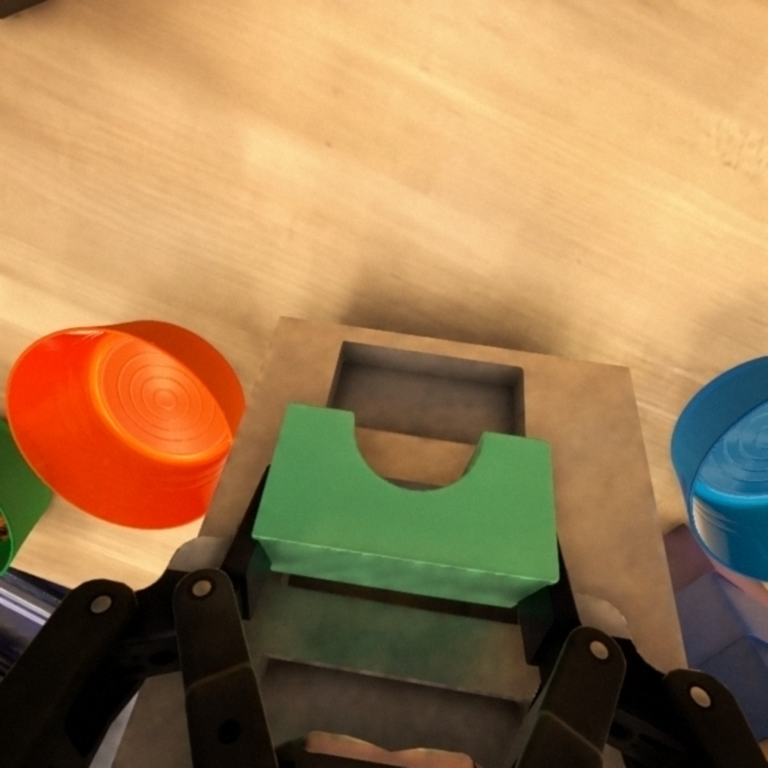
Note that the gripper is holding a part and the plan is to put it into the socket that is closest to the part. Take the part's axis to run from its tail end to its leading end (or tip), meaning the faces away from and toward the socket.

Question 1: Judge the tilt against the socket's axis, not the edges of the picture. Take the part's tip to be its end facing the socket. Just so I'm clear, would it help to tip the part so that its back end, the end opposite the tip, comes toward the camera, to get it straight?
No
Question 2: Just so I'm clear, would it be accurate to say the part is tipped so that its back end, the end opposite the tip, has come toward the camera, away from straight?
Yes
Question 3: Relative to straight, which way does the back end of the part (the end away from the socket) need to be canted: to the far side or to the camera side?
Far side
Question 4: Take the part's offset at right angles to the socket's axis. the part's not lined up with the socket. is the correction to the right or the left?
to the right
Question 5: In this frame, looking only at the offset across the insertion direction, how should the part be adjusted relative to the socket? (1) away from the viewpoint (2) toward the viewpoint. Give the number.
2
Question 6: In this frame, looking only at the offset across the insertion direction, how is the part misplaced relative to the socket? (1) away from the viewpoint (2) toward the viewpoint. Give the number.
1
